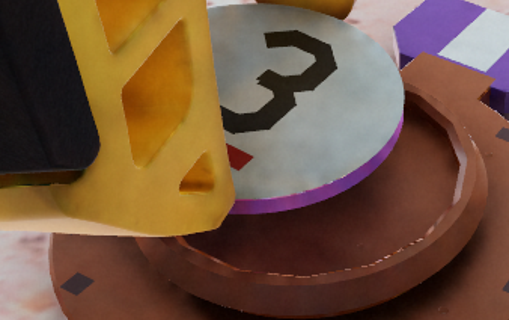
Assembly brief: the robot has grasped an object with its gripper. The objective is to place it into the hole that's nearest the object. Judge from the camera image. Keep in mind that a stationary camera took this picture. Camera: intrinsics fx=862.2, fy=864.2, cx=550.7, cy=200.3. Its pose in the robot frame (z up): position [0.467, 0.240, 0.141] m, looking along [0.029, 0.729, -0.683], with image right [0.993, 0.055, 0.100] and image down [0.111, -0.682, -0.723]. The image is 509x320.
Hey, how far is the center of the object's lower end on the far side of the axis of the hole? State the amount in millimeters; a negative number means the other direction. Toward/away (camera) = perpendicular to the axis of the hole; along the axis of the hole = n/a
5
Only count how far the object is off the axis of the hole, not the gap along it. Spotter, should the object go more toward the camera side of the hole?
Yes
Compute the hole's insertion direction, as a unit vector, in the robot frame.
[0.00, 0.00, -1.00]
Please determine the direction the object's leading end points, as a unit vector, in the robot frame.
[-0.06, 0.06, -1.00]
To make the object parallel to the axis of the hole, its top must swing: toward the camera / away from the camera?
away
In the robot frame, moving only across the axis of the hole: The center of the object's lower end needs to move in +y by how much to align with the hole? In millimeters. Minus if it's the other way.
-2
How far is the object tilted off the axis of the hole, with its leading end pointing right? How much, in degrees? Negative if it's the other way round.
-2
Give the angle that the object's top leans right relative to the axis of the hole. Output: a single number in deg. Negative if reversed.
2
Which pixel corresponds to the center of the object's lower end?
(257, 108)
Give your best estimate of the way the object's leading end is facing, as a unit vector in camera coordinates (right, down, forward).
[-0.16, 0.67, 0.72]
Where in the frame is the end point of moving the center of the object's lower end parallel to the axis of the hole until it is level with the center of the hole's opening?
(263, 144)
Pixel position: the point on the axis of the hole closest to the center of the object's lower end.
(309, 125)
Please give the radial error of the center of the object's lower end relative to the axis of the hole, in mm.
8 mm
